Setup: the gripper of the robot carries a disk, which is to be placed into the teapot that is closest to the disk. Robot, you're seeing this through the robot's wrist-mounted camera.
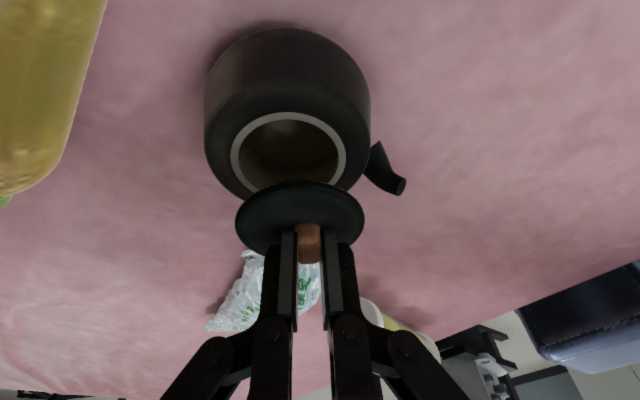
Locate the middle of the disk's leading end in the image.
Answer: (300, 207)

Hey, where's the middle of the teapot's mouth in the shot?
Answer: (289, 162)

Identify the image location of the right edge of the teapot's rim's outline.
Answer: (338, 162)

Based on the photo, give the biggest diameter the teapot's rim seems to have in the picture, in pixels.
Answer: 101

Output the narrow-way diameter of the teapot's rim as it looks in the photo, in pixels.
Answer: 77

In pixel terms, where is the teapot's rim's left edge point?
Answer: (237, 163)

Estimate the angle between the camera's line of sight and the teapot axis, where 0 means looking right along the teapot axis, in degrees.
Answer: 40

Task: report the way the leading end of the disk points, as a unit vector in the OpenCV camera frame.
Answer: [-0.07, -0.76, 0.65]

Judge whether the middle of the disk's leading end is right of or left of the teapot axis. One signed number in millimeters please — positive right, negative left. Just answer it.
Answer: 5.2

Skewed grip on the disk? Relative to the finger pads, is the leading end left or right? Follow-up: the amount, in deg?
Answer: 1 degree left

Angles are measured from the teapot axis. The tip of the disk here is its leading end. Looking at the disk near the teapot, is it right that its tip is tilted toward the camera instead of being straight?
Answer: Yes

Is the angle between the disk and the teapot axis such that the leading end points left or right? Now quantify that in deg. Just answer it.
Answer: 0 degrees

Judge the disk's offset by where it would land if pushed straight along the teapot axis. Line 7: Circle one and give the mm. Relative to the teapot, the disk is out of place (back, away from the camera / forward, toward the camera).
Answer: Back, away from the camera, 11.8 mm

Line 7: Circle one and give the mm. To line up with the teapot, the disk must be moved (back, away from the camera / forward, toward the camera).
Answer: Forward, toward the camera, 11.8 mm
